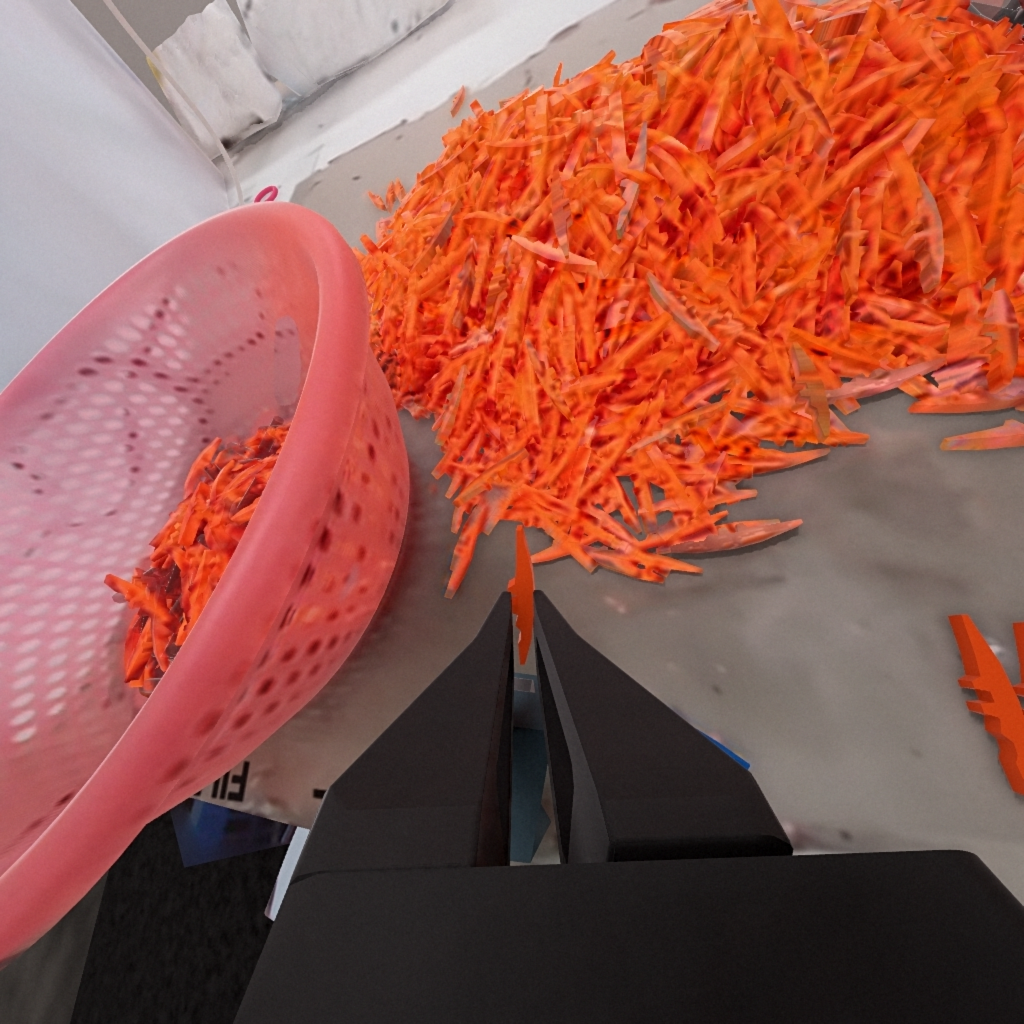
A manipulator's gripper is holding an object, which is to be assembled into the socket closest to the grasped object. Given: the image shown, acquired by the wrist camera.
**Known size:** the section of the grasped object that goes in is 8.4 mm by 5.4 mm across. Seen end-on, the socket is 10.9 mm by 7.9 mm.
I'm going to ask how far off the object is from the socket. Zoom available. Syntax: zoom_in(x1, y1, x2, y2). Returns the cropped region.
zoom_in(440, 570, 640, 770)
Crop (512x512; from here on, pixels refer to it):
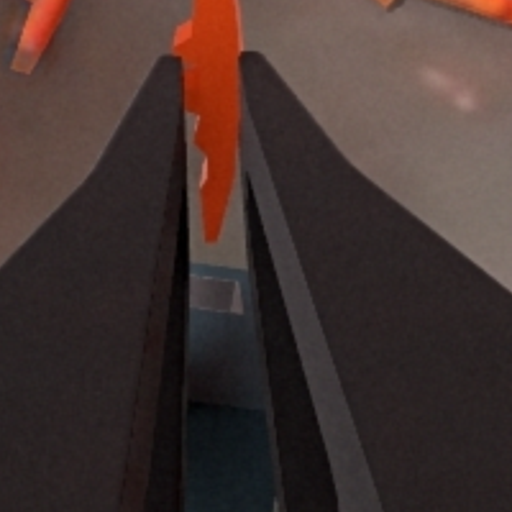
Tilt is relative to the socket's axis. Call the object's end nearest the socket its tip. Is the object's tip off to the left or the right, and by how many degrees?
The right, 9°
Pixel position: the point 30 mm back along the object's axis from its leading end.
(211, 27)
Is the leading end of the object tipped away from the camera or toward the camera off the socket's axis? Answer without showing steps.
Away
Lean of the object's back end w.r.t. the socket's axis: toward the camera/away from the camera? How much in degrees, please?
Toward, 14°
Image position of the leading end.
(213, 228)
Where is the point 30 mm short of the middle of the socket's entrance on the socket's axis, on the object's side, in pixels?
(235, 90)
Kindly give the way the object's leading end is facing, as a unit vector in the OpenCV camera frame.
[0.02, 0.96, 0.27]
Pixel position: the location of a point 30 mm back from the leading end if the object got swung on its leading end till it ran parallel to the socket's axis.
(249, 12)
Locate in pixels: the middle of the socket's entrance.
(201, 291)
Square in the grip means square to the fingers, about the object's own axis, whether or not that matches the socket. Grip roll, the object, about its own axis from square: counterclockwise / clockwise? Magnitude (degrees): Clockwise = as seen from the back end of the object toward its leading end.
Clockwise, 6°
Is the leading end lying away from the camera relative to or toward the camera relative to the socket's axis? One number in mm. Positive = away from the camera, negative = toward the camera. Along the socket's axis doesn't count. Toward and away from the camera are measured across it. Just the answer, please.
-7.2
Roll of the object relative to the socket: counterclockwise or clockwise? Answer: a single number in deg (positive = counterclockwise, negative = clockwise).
-7
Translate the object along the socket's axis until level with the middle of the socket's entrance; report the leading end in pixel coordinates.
(197, 320)
